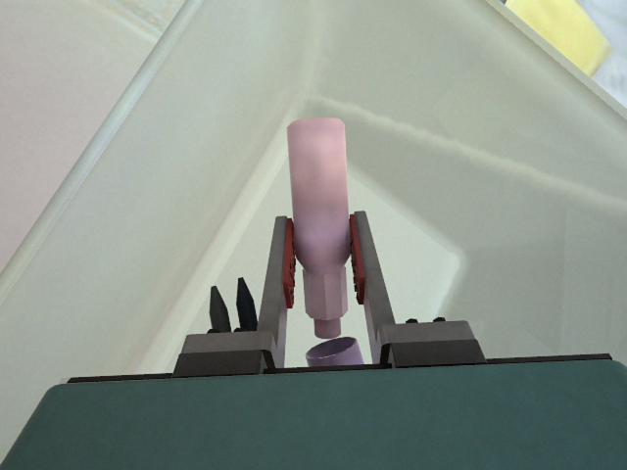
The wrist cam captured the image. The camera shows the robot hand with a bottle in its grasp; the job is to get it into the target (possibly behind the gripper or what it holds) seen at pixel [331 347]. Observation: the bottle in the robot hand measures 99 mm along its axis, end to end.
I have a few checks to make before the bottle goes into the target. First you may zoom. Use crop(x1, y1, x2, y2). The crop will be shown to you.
crop(260, 230, 400, 370)
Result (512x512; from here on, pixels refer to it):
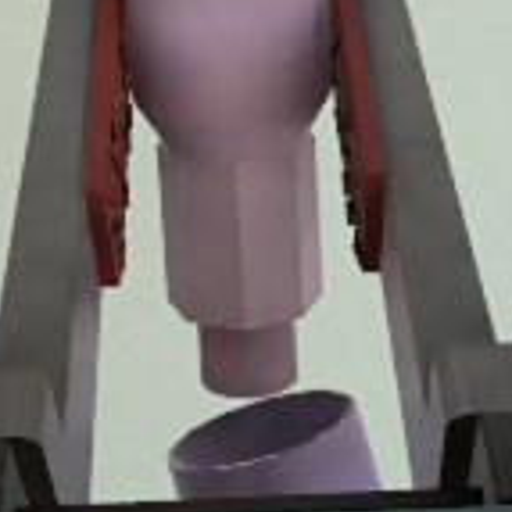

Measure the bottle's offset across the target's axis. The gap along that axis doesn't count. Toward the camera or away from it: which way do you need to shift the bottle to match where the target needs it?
Toward

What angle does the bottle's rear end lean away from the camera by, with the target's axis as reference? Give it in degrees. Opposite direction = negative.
-13

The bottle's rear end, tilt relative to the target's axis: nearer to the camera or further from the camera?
nearer

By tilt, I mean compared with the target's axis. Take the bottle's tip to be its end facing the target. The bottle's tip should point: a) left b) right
b
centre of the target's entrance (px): x=261, y=428
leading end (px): x=249, y=375
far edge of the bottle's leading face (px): x=245, y=354
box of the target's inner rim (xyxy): [177, 393, 346, 467]
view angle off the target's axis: 74°
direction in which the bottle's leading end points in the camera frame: [0.06, 0.98, 0.17]
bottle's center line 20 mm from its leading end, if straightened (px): x=206, y=231
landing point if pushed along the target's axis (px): x=261, y=416
